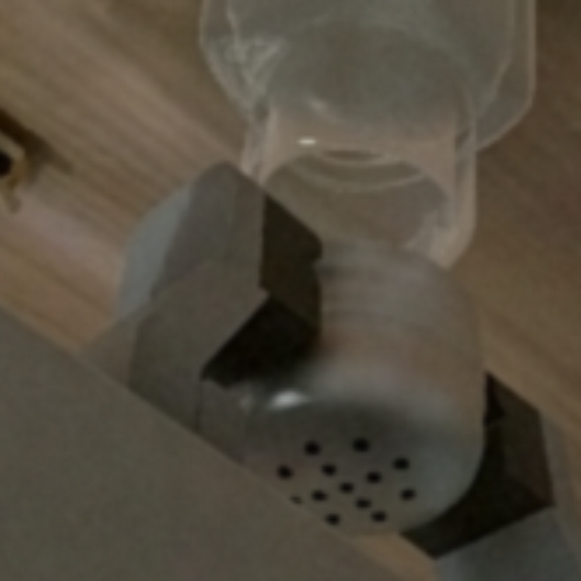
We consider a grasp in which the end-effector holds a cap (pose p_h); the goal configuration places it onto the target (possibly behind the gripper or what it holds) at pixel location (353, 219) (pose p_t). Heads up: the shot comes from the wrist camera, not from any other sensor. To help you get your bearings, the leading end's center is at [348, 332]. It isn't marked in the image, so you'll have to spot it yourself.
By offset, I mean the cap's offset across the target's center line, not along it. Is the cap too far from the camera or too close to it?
Too far from the camera, by 11.0 mm.
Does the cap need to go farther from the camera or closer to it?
Closer to the camera, by 11.0 mm.
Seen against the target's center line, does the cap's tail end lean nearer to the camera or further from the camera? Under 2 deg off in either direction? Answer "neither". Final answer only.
nearer
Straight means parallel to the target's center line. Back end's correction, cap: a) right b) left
b
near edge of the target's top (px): [360, 133]
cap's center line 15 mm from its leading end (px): [347, 431]
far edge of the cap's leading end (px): [342, 415]
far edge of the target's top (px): [347, 294]
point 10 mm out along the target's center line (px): [348, 283]
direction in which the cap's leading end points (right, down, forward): [0.07, -0.60, 0.80]
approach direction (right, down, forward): [0.12, -0.67, 0.74]
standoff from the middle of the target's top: 9.1 mm
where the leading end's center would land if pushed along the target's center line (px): [352, 275]
